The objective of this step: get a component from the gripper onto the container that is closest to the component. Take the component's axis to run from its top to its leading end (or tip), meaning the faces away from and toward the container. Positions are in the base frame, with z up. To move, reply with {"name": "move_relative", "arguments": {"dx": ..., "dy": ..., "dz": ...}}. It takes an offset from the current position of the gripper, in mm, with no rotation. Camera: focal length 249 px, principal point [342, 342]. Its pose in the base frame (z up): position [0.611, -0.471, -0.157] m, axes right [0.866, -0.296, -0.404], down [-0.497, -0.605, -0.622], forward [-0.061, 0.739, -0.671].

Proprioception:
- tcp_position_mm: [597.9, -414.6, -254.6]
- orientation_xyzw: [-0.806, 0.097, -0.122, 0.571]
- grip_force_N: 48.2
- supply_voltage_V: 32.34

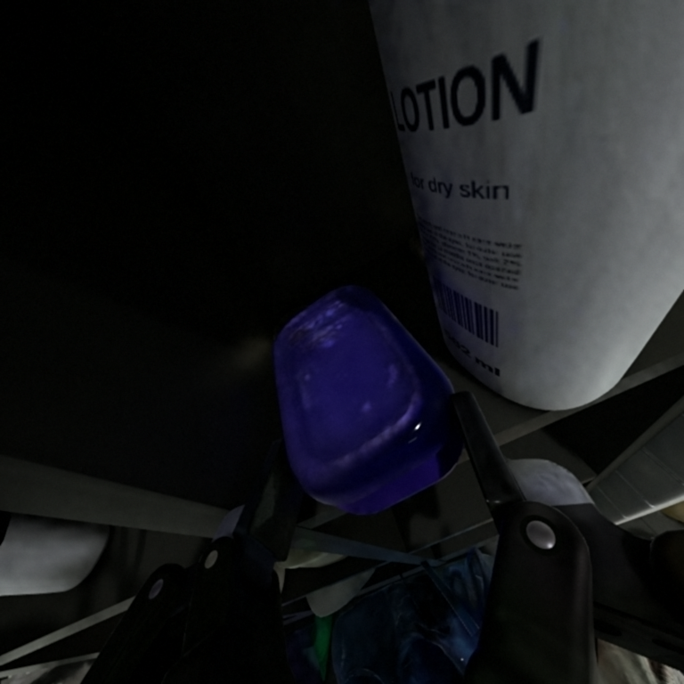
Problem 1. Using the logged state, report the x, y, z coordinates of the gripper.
[597.9, -414.6, -254.6]

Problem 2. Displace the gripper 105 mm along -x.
{"name": "move_relative", "arguments": {"dx": -105.0, "dy": 0.0, "dz": 0.0}}
